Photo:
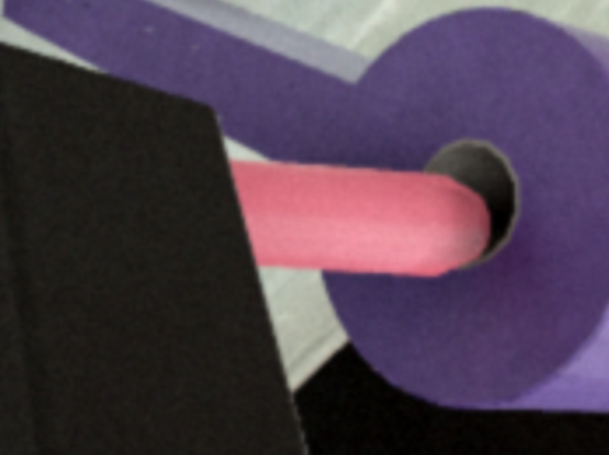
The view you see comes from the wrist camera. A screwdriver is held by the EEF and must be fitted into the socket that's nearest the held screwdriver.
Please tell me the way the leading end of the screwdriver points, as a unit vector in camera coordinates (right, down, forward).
[0.75, 0.14, 0.64]
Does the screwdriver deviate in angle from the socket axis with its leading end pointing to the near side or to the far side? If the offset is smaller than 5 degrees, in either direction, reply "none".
Near side
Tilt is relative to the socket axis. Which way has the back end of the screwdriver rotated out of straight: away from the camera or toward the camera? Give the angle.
Away from the camera, 10.5°
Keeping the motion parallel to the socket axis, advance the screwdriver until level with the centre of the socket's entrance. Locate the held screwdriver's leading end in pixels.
(483, 229)
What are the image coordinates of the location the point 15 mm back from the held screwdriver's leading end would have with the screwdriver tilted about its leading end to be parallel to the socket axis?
(373, 214)
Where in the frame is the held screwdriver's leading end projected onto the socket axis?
(449, 200)
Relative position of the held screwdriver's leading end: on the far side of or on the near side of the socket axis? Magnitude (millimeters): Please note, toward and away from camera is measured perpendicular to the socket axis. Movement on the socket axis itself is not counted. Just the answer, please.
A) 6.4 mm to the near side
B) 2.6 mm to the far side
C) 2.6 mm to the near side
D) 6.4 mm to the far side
C
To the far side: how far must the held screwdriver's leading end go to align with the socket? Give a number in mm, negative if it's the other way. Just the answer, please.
2.6
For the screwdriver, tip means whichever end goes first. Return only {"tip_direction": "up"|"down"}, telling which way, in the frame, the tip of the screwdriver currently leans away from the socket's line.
{"tip_direction": "up"}
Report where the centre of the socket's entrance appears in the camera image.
(465, 203)
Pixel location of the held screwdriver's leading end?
(466, 227)
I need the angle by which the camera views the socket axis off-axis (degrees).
36.0 degrees
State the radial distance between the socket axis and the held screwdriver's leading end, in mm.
3.5 mm
